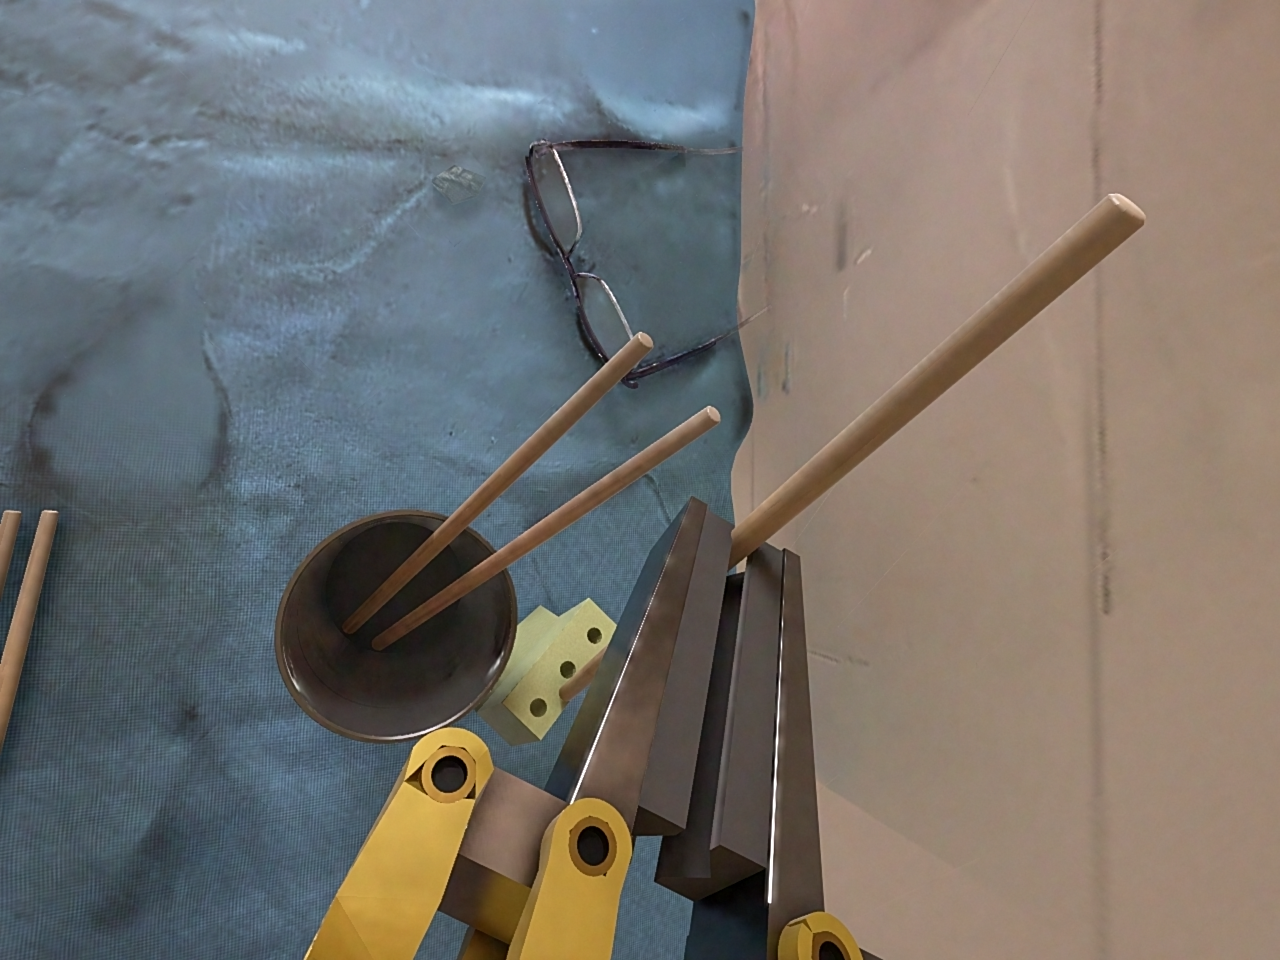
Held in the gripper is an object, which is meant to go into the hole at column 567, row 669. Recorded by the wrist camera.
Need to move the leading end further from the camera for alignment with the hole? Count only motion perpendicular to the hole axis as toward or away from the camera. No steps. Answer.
Yes
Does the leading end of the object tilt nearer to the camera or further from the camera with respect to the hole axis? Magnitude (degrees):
Further, 5°
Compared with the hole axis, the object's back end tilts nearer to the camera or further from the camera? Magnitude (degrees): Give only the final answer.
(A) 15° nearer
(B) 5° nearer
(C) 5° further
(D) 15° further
B
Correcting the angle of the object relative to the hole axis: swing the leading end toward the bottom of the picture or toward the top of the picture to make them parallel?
Up
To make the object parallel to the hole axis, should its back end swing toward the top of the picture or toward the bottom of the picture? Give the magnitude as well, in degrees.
Down, 7°
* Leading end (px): [566, 693]
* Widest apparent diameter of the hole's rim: 18 px
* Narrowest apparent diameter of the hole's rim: 16 px
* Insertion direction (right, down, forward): [-0.48, 0.42, 0.77]
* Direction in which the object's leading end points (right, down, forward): [-0.37, 0.52, 0.77]
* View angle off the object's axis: 20°
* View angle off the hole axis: 24°
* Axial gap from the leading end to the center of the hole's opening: 1.7 mm
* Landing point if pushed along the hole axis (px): [564, 693]
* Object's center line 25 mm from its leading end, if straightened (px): [590, 684]
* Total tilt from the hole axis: 9°
